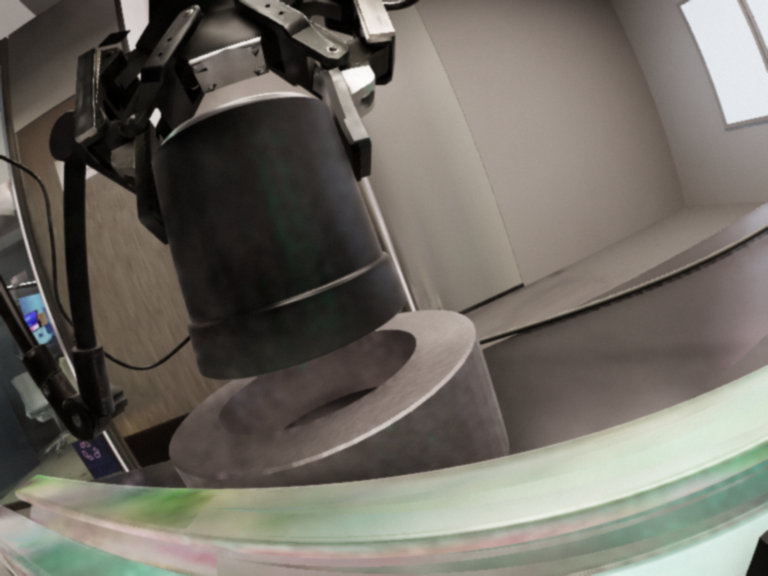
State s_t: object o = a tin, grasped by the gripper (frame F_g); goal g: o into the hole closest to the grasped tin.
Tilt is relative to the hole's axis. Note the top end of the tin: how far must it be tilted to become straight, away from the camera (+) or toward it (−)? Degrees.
3°

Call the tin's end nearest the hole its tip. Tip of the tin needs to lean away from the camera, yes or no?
No

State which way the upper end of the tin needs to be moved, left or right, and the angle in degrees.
Left, 3 degrees

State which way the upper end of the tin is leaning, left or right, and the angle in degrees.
Right, 3 degrees

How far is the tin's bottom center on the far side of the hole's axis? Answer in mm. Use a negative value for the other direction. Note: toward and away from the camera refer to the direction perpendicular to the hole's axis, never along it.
-5.8

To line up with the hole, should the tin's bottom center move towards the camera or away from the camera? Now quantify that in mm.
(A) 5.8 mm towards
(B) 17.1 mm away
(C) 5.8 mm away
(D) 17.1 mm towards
C
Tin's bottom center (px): [301, 329]
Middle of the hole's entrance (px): [314, 375]
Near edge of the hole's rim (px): [330, 413]
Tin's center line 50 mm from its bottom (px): [253, 188]
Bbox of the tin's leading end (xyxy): [200, 290, 407, 381]
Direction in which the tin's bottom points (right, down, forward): [0.29, 0.94, 0.20]
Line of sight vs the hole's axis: 73 degrees
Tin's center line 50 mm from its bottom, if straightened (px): [247, 192]
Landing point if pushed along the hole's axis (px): [322, 377]
